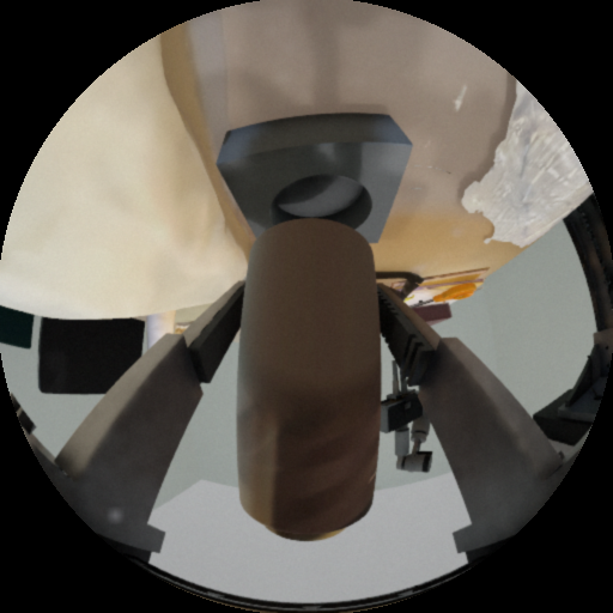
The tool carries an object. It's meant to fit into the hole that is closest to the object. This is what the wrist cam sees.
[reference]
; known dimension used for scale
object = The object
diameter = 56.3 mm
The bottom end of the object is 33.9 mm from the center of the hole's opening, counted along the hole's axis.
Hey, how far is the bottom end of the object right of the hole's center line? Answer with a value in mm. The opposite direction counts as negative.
-9
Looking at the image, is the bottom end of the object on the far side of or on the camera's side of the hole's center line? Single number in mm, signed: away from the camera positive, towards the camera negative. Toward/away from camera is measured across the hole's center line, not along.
-7
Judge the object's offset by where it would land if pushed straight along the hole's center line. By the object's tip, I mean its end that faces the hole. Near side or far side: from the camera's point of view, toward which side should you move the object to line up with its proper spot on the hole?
Far side
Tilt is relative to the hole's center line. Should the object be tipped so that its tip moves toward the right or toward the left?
Its tip should move toward the left.
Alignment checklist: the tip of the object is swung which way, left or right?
right
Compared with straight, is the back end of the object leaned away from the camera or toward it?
Toward the camera
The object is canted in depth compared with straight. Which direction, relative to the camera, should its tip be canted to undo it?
Toward the camera
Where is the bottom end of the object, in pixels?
(311, 261)
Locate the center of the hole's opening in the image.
(321, 213)
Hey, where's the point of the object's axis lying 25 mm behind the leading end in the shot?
(310, 312)
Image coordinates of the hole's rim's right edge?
(371, 208)
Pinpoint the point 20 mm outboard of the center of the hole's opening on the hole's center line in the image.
(326, 242)
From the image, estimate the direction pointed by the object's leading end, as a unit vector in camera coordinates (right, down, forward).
[0.02, -0.91, 0.41]
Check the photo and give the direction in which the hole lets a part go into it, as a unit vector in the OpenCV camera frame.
[-0.09, -0.96, 0.26]
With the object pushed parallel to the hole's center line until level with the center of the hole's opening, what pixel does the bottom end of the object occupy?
(304, 206)
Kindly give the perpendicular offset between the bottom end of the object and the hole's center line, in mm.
11
